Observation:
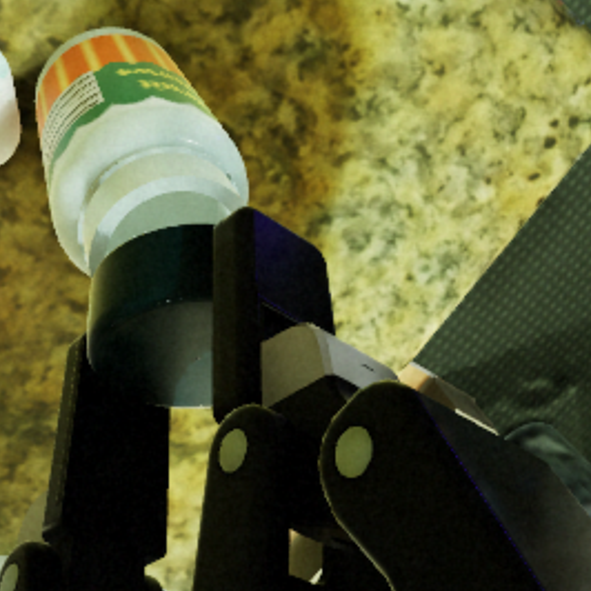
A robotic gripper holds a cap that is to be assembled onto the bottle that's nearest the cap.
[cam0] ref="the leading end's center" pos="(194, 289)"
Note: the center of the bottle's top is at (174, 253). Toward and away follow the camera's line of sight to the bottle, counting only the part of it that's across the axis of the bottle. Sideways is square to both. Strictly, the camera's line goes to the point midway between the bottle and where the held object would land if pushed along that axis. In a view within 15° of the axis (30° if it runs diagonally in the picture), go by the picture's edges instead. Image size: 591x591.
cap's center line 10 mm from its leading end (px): (197, 335)
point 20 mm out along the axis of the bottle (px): (197, 307)
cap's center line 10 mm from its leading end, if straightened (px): (208, 320)
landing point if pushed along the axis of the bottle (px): (171, 235)

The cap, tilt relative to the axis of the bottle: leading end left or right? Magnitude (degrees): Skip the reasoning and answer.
17° right

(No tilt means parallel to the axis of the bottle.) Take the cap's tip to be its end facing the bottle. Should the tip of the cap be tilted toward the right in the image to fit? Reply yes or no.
no

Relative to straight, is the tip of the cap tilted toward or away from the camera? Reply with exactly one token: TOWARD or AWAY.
TOWARD

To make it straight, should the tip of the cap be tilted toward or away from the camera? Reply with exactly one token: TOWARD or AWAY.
AWAY

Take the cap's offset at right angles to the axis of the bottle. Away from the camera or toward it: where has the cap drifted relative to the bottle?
Toward it

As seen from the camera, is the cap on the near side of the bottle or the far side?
near
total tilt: 24°
